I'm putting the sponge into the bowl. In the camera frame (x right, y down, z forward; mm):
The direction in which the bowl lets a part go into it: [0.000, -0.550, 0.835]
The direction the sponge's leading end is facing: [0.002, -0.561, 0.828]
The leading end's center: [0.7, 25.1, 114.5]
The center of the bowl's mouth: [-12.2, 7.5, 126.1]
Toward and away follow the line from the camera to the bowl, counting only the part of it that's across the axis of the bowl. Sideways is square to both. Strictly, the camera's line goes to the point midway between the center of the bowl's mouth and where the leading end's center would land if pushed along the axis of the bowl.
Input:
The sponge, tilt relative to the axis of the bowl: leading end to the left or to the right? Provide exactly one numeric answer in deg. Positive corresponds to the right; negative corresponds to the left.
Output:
0

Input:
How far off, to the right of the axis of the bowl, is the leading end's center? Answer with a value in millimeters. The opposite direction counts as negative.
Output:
+13.4

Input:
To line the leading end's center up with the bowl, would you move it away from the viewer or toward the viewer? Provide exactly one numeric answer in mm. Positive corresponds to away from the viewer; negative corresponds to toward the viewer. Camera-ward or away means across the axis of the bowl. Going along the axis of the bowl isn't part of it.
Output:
-7.4

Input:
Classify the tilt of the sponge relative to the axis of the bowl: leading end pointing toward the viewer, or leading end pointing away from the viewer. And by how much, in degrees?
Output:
1 degree toward
